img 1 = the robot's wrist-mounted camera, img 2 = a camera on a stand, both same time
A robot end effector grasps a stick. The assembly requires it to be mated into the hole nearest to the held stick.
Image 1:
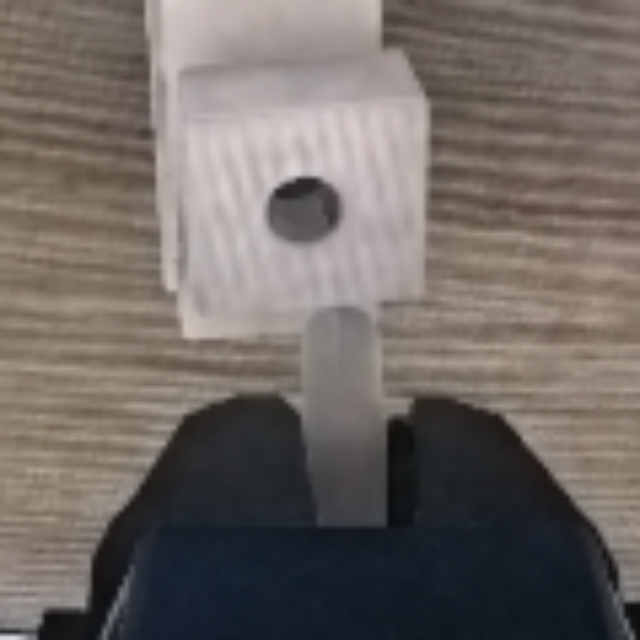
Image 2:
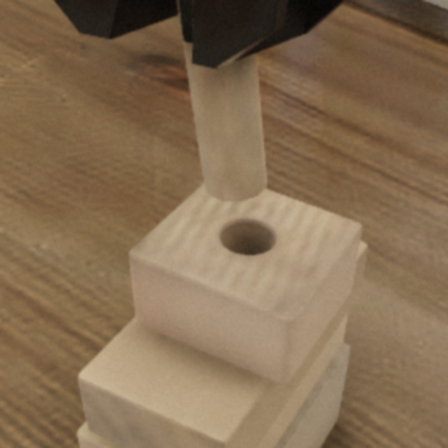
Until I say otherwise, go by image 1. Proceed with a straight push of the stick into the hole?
Not yet. Swing the stick's back end 7° right, pivoting on its leading end. Shift the stick 9 mm towards the camera. Then guide it straight in.
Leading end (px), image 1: [340, 335]
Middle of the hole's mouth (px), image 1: [304, 213]
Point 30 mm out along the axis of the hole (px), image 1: [338, 340]
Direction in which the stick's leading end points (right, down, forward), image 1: [0.06, -0.36, 0.93]
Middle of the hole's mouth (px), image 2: [248, 235]
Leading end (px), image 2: [236, 185]
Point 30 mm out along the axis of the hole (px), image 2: [253, 70]
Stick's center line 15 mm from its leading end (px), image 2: [224, 89]
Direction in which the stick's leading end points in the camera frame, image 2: [-0.02, 0.73, 0.68]
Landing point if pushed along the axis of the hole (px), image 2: [234, 267]
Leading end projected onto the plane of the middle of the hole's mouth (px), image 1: [323, 269]
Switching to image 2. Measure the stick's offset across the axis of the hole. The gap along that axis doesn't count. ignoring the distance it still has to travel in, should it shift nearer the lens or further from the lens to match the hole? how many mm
further from the lens, 9 mm
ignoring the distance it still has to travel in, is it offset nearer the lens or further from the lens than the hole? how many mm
nearer the lens, 9 mm
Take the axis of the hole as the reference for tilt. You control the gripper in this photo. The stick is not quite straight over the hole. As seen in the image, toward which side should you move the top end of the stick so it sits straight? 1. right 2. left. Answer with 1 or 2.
1
